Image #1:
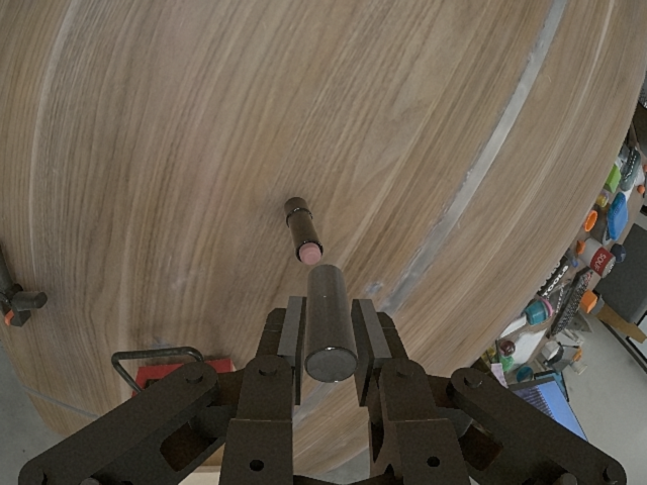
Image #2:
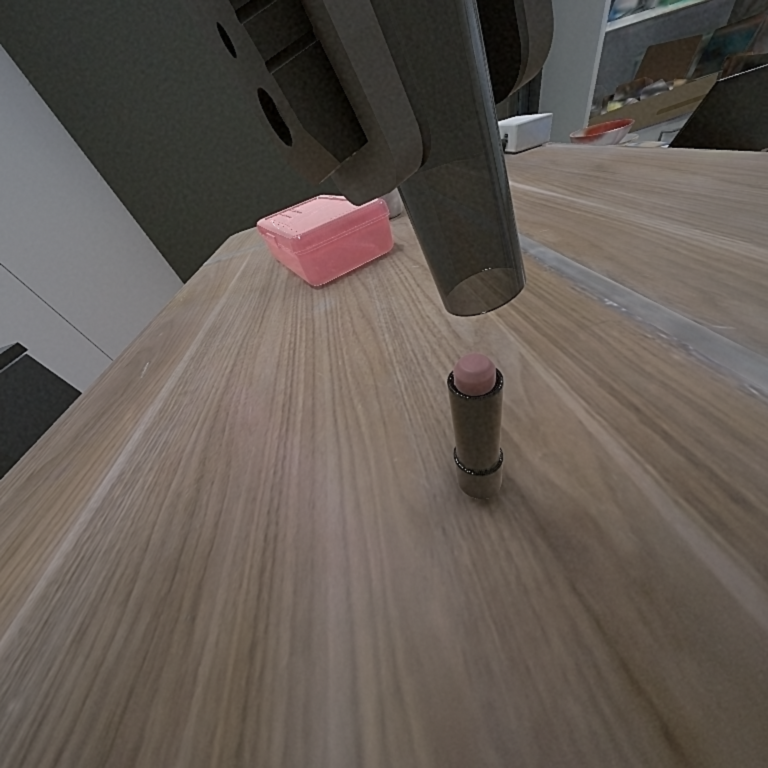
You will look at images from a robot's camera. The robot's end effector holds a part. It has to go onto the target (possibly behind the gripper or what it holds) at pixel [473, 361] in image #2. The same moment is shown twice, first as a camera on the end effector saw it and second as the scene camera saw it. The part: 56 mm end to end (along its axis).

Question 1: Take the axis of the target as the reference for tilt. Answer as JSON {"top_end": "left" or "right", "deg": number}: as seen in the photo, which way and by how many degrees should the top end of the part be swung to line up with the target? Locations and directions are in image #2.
{"top_end": "right", "deg": 13}
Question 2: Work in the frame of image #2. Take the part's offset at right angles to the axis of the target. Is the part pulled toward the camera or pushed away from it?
pushed
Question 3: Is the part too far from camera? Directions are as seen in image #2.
Yes
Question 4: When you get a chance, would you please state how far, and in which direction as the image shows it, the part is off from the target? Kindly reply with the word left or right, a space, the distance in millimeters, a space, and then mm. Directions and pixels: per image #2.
right 3 mm
